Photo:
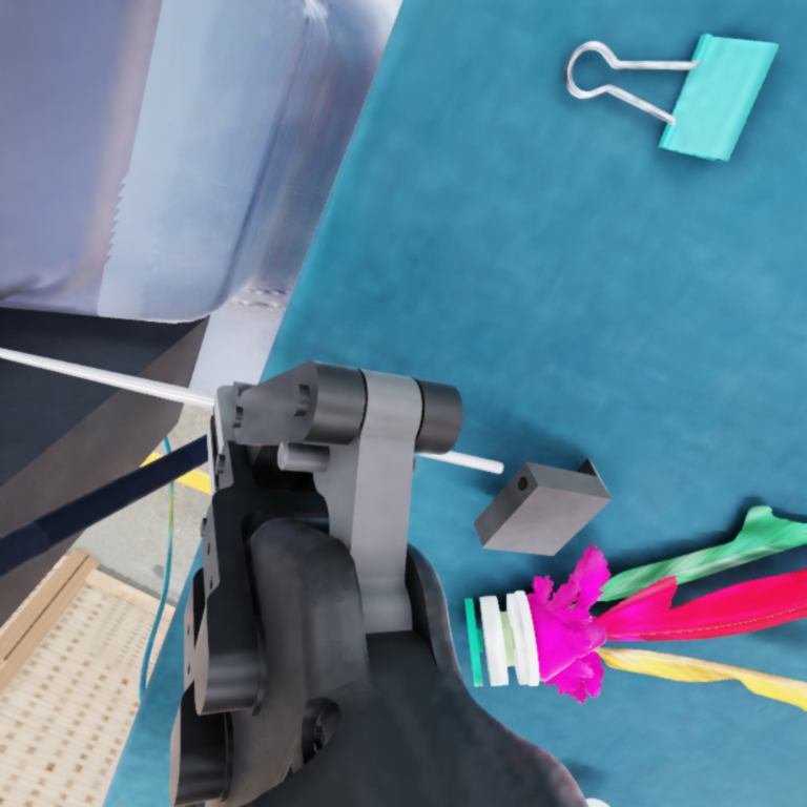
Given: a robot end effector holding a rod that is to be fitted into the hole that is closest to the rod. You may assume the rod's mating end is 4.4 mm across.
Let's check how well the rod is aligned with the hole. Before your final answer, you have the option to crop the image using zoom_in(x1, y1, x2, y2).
zoom_in(450, 420, 560, 530)
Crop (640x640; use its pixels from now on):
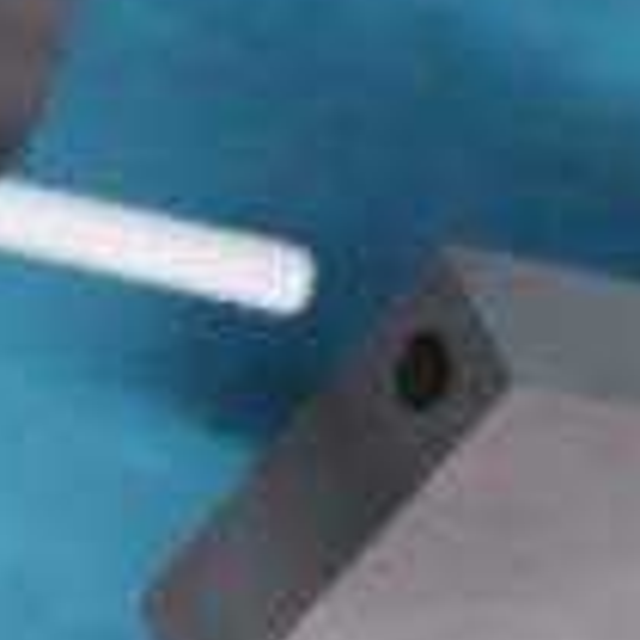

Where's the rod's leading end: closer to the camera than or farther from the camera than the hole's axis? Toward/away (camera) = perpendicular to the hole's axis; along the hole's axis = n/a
Farther

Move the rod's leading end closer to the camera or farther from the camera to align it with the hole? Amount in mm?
Closer, 6.5 mm

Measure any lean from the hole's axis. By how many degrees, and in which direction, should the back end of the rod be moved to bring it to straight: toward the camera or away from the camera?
11°, toward the camera

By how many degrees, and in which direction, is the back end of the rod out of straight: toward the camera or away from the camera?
11°, away from the camera

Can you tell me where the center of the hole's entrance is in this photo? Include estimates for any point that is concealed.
[423, 371]

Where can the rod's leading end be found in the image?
[299, 282]

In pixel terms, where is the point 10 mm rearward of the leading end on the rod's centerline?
[164, 251]

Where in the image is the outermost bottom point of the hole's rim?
[416, 412]

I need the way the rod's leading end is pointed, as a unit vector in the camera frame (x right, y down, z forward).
[0.93, 0.24, 0.28]

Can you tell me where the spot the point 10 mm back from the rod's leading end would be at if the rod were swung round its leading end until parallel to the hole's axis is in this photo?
[179, 258]

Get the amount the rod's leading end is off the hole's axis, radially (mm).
7.7 mm
